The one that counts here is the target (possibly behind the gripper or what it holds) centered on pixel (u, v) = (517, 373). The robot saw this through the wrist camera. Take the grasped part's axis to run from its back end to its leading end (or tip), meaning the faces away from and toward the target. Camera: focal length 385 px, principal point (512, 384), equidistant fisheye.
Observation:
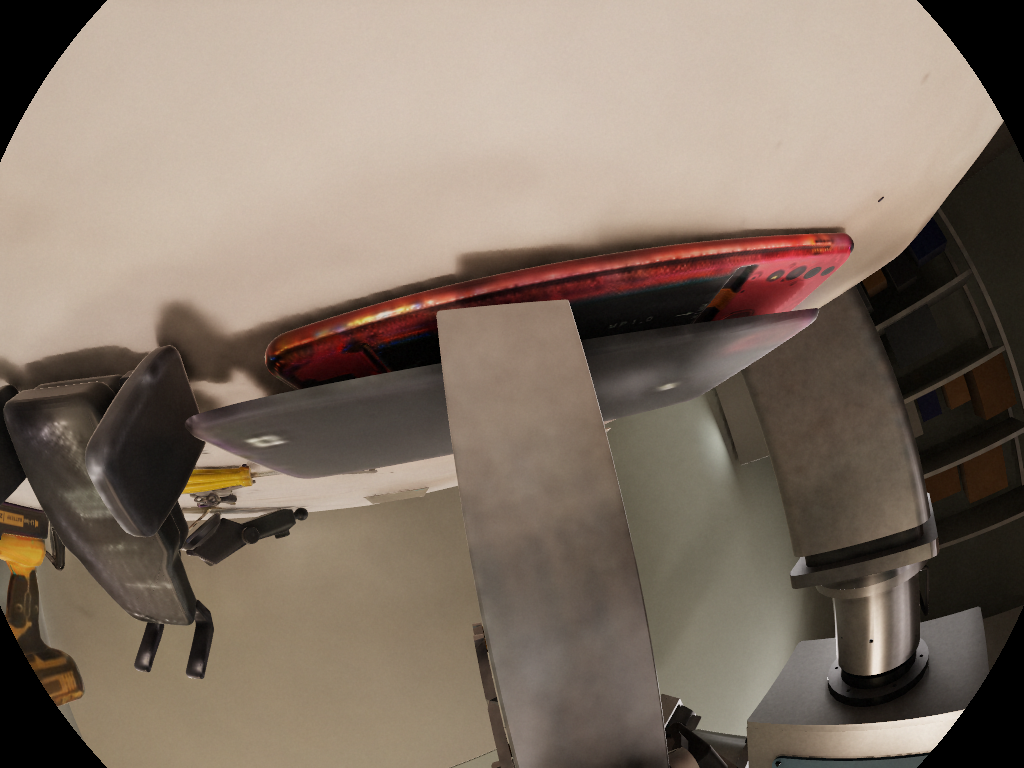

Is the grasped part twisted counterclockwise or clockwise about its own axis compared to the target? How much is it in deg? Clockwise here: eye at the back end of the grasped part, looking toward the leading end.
7 deg clockwise
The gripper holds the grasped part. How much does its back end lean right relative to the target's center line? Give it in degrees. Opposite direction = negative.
0
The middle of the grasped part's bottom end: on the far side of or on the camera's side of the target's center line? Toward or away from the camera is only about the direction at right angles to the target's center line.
Far side
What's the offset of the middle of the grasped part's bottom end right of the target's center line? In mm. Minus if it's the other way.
0.6
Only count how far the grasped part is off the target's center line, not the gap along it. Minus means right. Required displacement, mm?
0.6 mm
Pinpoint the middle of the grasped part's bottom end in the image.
(529, 407)
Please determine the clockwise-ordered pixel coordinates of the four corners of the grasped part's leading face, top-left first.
(149, 421), (829, 305), (693, 397), (301, 476)
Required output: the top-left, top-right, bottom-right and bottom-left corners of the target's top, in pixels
(263, 372), (745, 266), (651, 374), (378, 439)
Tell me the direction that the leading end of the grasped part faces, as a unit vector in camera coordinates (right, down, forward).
[-0.23, -0.92, 0.31]
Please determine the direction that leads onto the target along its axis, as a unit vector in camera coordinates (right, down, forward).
[-0.23, -0.92, 0.31]
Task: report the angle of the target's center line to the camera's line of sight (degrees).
71
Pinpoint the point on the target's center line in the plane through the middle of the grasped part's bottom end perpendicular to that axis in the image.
(526, 405)
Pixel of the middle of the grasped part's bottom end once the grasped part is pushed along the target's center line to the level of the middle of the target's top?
(520, 376)
